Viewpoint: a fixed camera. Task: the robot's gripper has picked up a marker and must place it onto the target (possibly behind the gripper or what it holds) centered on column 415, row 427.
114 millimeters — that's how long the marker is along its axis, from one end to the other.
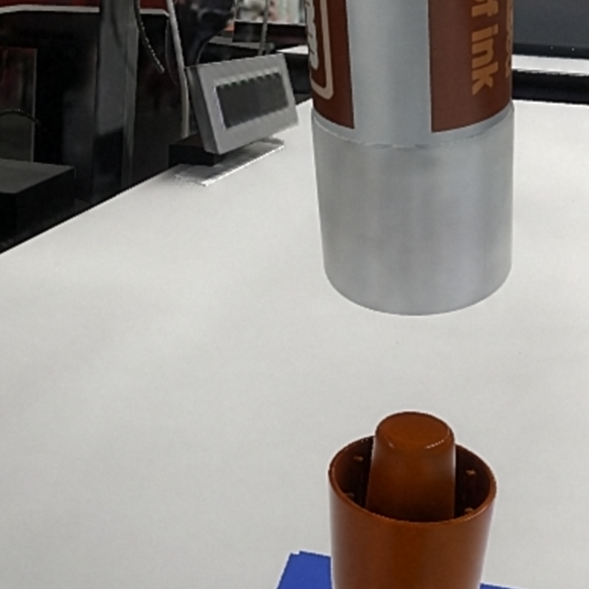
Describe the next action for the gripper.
Swing the marker's top 5.0 degrees to the right and 15.0 degrees further from the camera, pivoting on its lower end. Shift the marker 1.0 mm to the right and 9.5 mm further from the camera. Then push it straight on.
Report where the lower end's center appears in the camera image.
(417, 261)
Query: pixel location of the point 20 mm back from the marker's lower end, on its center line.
(410, 63)
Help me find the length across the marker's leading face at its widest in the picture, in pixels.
188 px
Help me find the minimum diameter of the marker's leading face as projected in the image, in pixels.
102 px
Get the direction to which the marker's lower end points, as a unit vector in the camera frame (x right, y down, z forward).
[0.06, 0.92, 0.40]
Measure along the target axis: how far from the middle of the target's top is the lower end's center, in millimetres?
21.9 mm
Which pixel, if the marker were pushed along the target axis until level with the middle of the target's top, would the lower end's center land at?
(402, 473)
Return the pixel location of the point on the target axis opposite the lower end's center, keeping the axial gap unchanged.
(428, 235)
